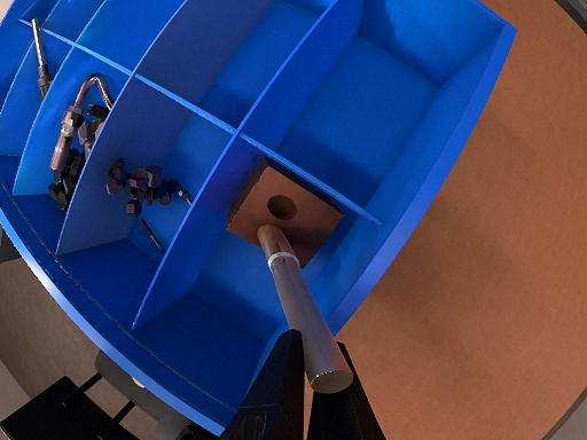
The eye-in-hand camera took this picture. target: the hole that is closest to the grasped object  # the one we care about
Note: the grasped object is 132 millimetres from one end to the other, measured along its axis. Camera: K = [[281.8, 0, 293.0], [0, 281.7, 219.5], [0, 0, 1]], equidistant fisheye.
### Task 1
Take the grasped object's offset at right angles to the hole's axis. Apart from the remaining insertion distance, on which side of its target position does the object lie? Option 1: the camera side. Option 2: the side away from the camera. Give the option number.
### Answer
2
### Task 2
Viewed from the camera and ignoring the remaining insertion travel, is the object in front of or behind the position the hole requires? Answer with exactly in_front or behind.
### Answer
behind
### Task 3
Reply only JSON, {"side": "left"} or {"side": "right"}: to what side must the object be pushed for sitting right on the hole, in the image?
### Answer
{"side": "right"}
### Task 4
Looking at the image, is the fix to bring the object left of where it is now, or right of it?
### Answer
The fix is to bring it right.
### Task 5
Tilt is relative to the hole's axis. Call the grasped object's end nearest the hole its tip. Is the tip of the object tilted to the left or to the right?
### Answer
The tip is tilted to the left.
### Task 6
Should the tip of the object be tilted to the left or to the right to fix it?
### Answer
The tip should be tilted to the right.
